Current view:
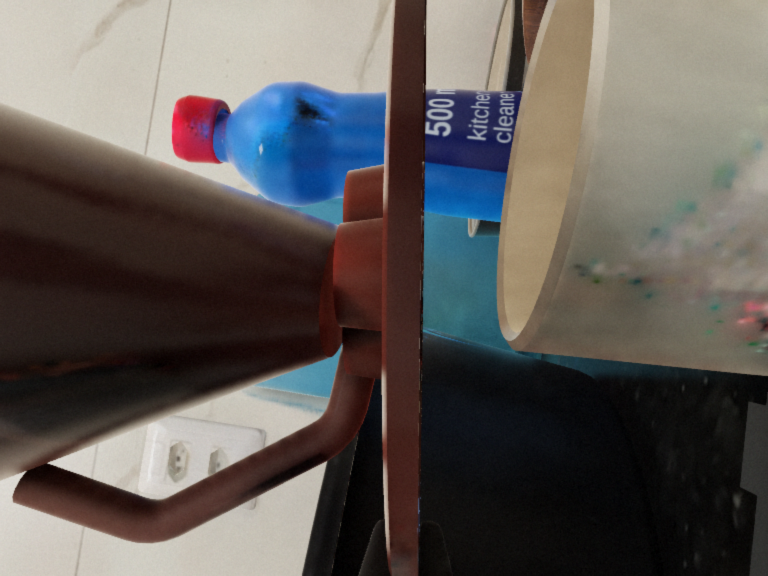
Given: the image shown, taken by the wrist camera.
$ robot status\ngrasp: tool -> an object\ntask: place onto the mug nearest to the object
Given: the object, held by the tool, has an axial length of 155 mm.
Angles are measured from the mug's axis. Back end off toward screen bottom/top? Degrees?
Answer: Toward screen bottom, 7°
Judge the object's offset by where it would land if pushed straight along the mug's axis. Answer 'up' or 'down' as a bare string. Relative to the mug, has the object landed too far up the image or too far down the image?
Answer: down
